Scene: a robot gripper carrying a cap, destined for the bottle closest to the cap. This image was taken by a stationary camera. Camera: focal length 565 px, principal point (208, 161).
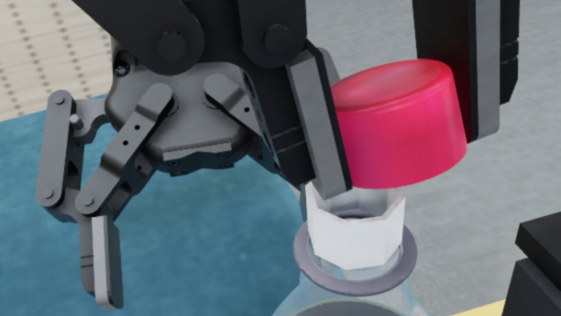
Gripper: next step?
Tilt the cap's top 14.8° right and 12.8° to the near side, pivoting on its leading end. Shift the cap 0.0101 m left. Then push it straight on.

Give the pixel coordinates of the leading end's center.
(398, 157)

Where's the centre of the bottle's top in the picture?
(354, 191)

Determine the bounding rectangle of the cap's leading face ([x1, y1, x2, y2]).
[335, 129, 467, 189]

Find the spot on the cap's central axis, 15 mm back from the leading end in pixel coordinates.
(384, 98)

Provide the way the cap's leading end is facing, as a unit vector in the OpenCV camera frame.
[0.33, 0.88, 0.34]

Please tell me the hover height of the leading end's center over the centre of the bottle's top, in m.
0.0112 m

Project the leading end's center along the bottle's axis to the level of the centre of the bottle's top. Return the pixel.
(396, 192)

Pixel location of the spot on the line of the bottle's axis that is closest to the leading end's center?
(354, 156)
